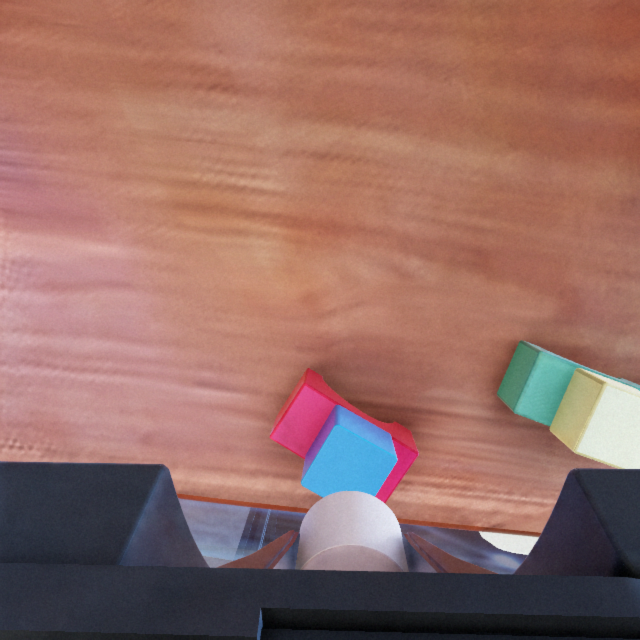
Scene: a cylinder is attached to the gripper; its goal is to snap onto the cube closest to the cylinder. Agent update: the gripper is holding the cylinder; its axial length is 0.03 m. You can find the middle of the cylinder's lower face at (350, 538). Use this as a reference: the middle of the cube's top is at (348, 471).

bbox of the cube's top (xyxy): [298, 422, 399, 519]
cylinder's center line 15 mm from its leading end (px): (351, 568)
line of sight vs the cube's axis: 22°
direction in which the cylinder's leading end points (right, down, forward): [0.04, -0.13, 0.99]
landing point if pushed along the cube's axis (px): (347, 449)
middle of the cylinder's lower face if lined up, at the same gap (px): (352, 569)
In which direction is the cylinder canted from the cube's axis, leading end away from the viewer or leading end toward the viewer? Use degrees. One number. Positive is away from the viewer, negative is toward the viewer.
1
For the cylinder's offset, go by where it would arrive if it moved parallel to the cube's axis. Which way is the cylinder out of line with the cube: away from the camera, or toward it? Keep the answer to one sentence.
It is out of line toward the camera.
